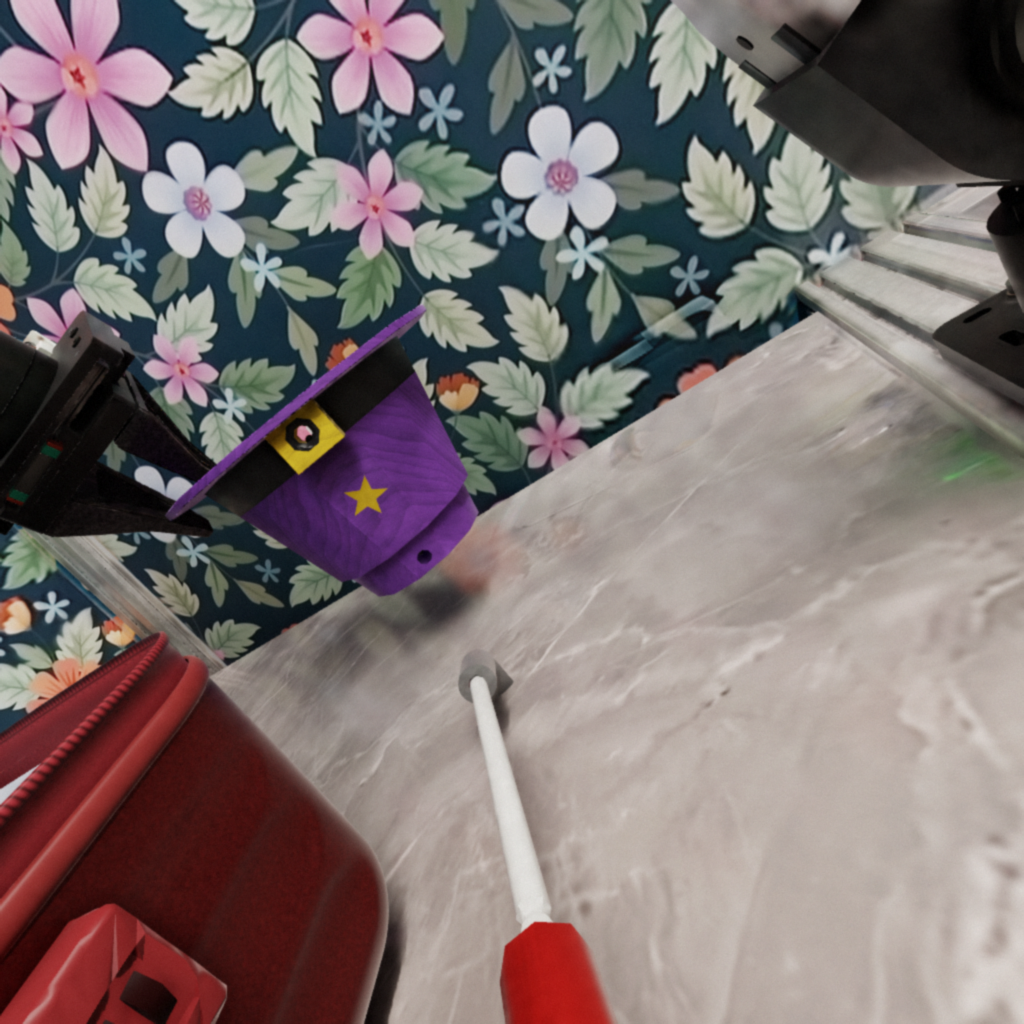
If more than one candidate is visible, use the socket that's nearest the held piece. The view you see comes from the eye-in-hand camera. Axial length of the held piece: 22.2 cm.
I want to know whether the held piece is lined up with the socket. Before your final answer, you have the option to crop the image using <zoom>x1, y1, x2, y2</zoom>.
<zoom>430, 640, 530, 740</zoom>
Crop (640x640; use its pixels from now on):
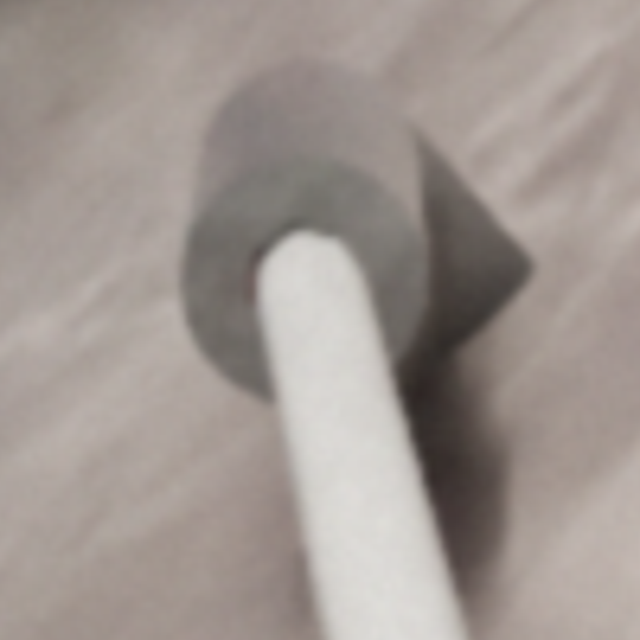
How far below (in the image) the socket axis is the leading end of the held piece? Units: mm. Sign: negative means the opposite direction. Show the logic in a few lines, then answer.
Leading end at (299, 246), socket at (304, 282)
Gap along the axis ≈ 2.0 mm
Pushed straight in, it lands at (299, 239)
Its miss has a component of 43.4 px toward the top of the picture
Scale that way ≈ 16.59 px/mm
Offset = 43.4 / 16.59 = 2.6 mm
=> -2.6
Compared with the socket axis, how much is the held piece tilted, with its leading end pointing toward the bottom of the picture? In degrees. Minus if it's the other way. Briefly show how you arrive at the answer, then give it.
Leading end at (299, 246)
50 mm back along its center line: (373, 552)
If it were straight, that would be at (288, 460)
The difference has a component of 94.4 px toward the bottom of the picture
At about 20.92 px/mm, that's 94.4 / 20.92 = 4.5 mm
Its back end leans asin(4.5 / 50) = 5° that way, so its leading end points toward the top of the picture
=> -5
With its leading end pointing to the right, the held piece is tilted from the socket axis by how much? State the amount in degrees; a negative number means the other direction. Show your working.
Leading end at (299, 246)
50 mm back along its center line: (373, 552)
If it were straight, that would be at (288, 460)
The difference has a component of 85.3 px to the right
At about 20.65 px/mm, that's 85.3 / 20.65 = 4.1 mm
Its back end leans asin(4.1 / 50) = 5° that way, so its leading end points to the left
=> -5
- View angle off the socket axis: 12°
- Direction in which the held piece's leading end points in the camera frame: [-0.13, -0.04, 0.99]
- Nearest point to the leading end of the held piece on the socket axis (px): (304, 290)
